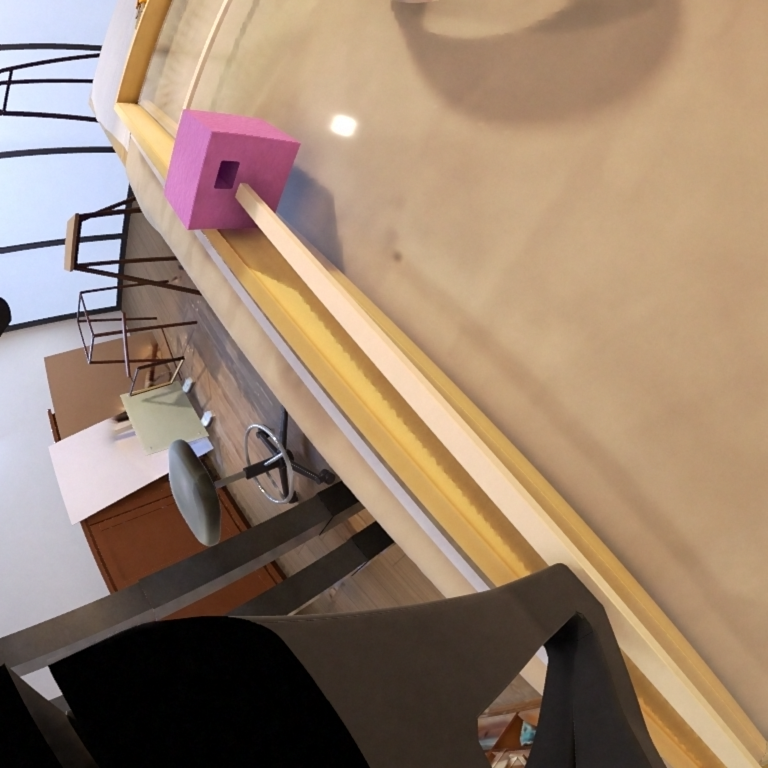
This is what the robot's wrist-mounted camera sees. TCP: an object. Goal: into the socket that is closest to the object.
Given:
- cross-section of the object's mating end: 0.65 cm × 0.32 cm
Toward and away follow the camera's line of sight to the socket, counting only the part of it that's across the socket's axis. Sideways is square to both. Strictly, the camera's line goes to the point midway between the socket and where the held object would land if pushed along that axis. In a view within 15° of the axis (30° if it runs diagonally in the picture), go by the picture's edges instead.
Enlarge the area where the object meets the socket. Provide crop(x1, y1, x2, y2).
crop(200, 140, 300, 240)
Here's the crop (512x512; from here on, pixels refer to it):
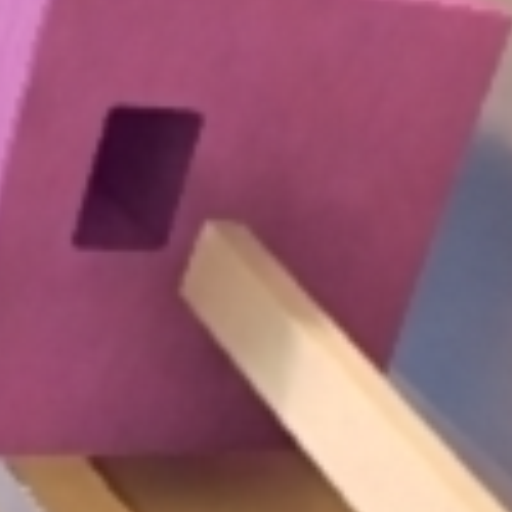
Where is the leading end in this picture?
x=211, y=258
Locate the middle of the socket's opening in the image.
x=137, y=179
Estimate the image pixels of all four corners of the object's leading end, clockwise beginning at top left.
x=204, y=217, x=244, y=222, x=218, y=299, x=178, y=294
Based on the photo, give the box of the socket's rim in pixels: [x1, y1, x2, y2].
[69, 103, 207, 252]
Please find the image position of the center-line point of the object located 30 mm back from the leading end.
x=395, y=449
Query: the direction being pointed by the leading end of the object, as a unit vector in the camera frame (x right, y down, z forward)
[-0.60, -0.70, 0.39]
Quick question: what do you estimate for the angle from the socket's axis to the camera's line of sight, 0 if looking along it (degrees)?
32°
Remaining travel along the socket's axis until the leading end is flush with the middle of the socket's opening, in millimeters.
2 mm
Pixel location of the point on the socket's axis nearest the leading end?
x=147, y=189
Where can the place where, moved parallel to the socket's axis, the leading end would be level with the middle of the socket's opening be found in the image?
x=200, y=248
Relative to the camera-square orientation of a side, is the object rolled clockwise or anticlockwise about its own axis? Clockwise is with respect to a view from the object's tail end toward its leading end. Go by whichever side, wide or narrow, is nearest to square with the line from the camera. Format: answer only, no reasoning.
Anticlockwise
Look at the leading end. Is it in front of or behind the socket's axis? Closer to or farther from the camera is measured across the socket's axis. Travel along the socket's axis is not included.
Behind
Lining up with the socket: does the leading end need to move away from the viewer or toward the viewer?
Toward
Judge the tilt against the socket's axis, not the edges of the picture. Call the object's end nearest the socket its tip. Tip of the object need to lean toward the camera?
Yes
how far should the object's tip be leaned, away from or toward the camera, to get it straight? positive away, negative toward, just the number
-3°
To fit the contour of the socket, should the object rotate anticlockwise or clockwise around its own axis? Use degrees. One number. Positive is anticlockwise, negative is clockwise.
3
